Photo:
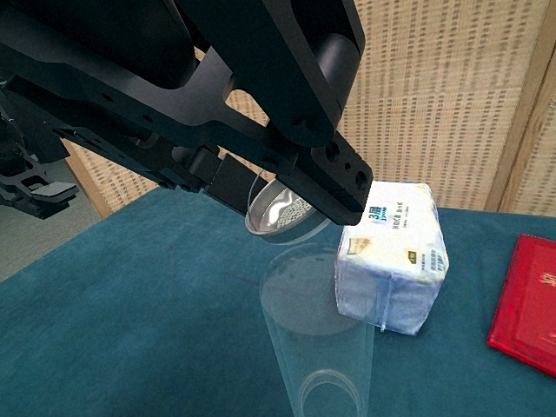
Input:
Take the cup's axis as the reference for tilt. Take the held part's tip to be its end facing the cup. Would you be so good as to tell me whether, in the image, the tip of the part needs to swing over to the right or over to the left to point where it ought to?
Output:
It needs to swing 27° over to the left.

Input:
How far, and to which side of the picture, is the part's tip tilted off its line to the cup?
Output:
27° to the right

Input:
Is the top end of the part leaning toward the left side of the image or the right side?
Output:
Left side
